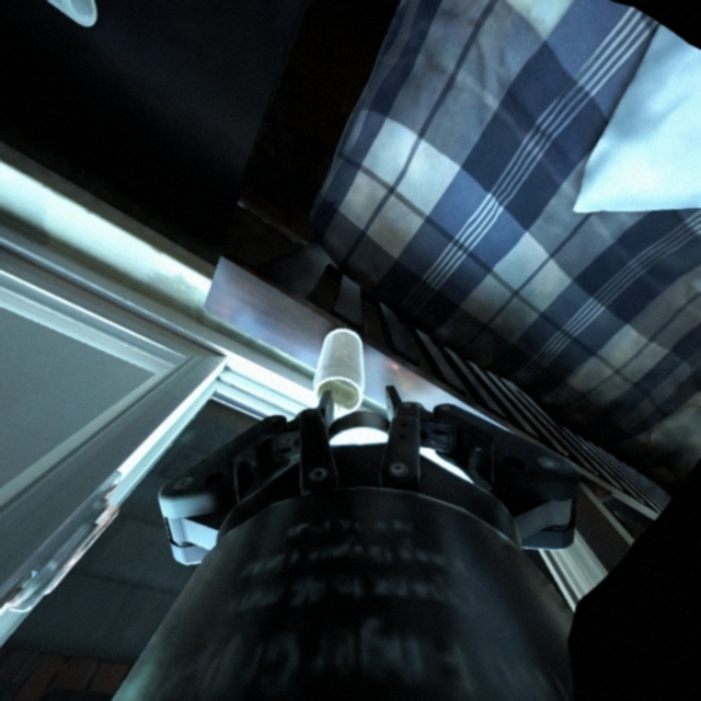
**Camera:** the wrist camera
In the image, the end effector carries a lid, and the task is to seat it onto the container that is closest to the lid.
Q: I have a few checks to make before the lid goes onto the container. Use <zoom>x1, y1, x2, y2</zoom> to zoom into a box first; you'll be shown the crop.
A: <zoom>260, 310, 440, 490</zoom>
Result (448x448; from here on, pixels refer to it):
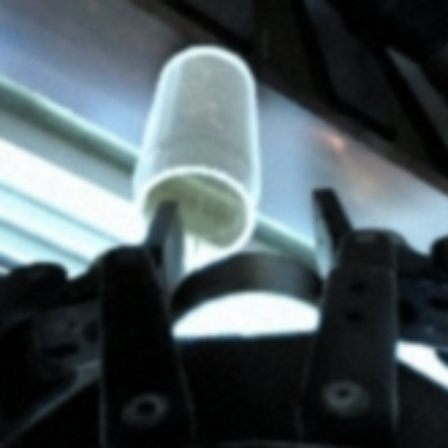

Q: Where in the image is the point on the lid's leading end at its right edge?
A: (337, 319)

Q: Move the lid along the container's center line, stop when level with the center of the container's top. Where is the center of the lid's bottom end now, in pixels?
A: (249, 224)

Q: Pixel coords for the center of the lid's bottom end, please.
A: (252, 316)

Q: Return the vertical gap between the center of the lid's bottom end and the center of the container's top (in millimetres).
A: 35 mm

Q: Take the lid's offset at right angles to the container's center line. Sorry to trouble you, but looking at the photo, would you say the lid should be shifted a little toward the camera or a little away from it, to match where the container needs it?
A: toward

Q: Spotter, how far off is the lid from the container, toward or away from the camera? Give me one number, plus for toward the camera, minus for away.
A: -3 mm

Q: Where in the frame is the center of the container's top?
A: (194, 216)

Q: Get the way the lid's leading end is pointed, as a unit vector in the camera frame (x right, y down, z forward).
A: [0.01, -0.44, 0.90]
